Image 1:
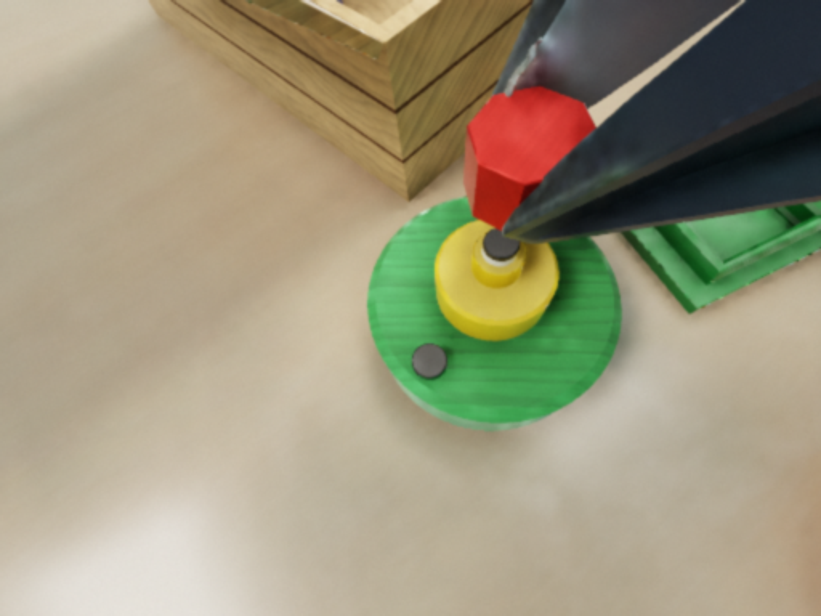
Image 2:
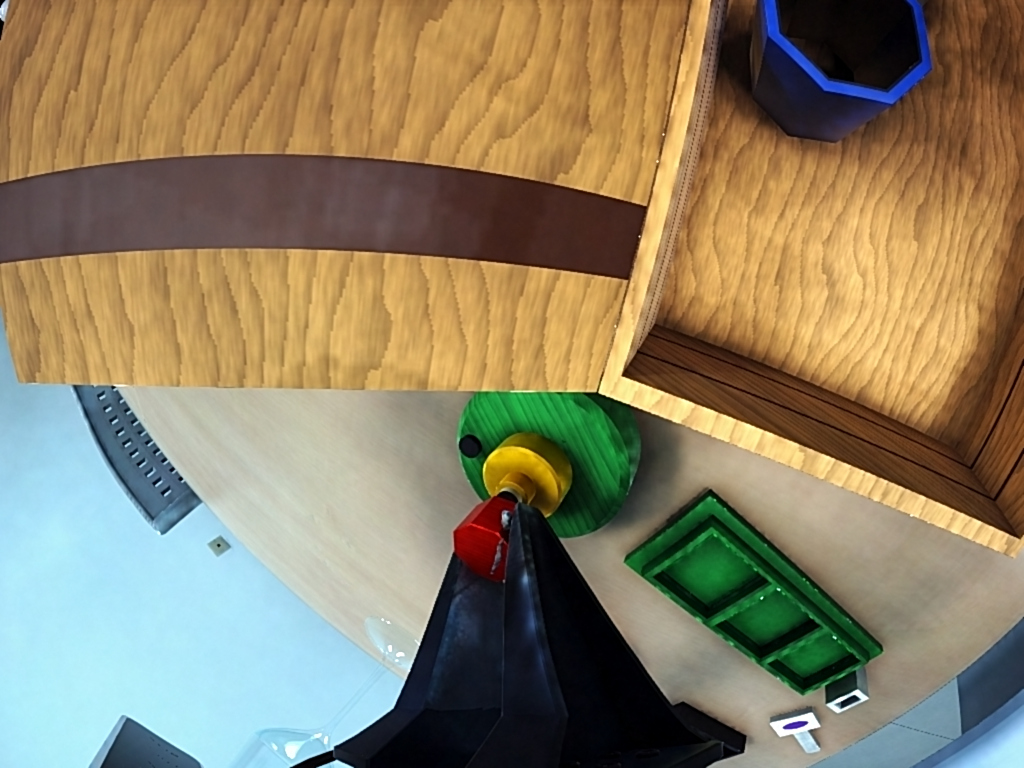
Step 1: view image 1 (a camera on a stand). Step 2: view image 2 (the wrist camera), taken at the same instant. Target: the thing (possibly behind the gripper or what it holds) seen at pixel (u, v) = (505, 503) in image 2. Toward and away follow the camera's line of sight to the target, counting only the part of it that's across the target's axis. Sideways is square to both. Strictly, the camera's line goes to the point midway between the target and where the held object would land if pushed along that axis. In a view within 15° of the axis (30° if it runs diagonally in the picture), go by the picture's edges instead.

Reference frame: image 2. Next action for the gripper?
Move the grasped object 4 mm left and 3 mm farther from the camera. Then slide it straight on.
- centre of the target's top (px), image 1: (501, 242)
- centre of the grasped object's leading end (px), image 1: (517, 191)
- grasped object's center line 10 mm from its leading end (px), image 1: (527, 153)
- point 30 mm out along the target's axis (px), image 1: (527, 129)
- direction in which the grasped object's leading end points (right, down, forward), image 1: [0.09, 0.38, 0.92]
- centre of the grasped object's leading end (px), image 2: (507, 524)
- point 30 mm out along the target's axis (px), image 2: (458, 561)
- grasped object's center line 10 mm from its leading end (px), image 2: (491, 544)
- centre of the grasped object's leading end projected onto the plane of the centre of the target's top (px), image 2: (521, 506)
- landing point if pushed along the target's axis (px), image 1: (509, 222)
